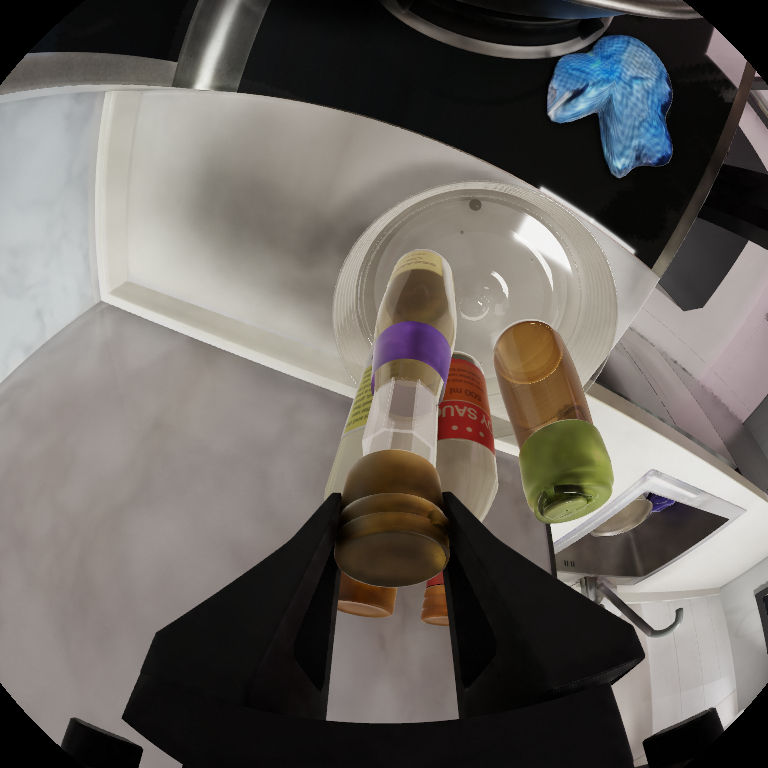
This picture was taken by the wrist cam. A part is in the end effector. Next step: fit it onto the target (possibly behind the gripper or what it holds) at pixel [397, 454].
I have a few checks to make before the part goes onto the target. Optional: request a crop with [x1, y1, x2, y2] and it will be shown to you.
[280, 370, 500, 590]
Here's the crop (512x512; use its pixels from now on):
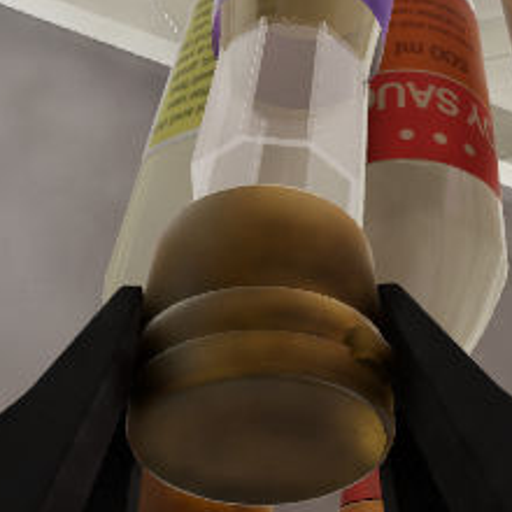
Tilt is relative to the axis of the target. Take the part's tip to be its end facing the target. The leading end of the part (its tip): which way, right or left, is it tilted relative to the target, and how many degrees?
Left, 6°
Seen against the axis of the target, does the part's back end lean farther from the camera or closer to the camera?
closer
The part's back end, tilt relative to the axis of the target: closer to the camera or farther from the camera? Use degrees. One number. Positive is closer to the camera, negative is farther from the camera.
+11
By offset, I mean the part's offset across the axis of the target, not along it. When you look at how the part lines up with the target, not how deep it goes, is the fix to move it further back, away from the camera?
No
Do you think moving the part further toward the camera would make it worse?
No
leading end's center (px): [261, 267]
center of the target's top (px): [274, 196]
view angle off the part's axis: 44°
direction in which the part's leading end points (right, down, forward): [0.02, -0.46, 0.89]
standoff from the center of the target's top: 12 mm
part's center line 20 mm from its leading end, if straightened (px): [243, 381]
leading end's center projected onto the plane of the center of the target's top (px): [271, 208]
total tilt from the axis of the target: 13°
